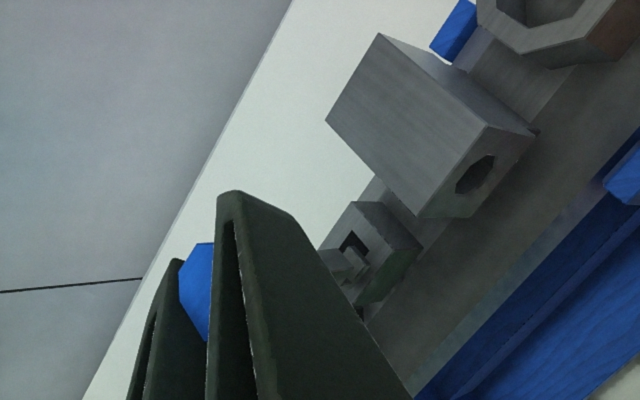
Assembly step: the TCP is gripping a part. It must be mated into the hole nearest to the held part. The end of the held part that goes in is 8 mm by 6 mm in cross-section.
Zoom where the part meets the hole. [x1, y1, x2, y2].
[290, 180, 440, 330]
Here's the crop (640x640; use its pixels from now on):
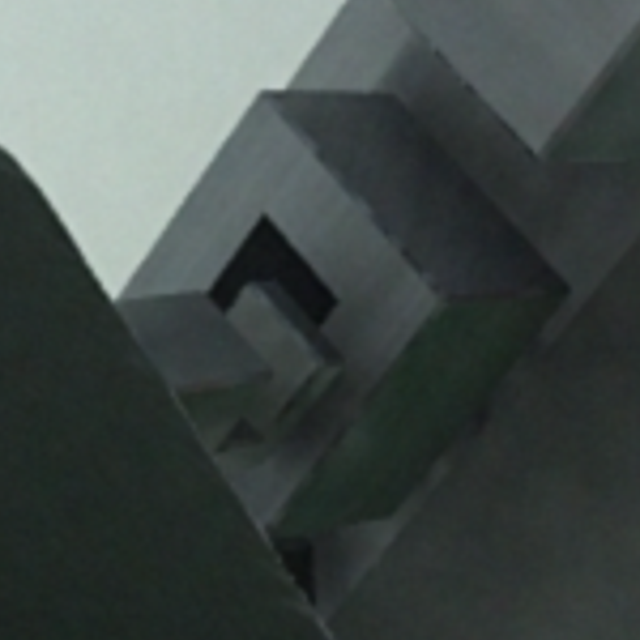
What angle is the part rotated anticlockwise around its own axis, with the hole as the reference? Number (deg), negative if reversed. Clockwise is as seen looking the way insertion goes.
0
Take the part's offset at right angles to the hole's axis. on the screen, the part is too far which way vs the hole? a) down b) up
a
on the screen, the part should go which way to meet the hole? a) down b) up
b
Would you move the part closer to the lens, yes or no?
No
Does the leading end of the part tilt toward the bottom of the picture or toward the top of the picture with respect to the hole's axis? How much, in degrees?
2 degrees up
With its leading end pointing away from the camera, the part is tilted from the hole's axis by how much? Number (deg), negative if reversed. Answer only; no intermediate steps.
7
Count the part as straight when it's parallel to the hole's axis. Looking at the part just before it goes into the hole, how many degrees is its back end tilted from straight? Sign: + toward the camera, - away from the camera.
+7°
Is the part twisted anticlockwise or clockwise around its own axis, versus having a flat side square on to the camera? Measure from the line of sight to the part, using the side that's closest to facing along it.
Anticlockwise
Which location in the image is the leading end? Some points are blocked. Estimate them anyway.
(268, 373)
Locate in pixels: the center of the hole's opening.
(258, 315)
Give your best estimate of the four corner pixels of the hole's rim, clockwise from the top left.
(264, 209), (341, 301), (252, 420), (179, 329)
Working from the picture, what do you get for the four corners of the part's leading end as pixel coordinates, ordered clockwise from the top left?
(274, 276), (350, 359), (261, 469), (188, 385)
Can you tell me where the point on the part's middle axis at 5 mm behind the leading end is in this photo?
(214, 382)
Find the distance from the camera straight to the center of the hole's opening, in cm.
12.7 cm
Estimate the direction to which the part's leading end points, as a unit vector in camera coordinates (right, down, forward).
[0.58, 0.00, 0.82]
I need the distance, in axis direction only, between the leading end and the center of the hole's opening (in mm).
1.3
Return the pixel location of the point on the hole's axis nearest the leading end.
(241, 316)
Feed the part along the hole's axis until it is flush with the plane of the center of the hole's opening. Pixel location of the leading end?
(284, 371)
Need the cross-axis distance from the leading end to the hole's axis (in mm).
3.3
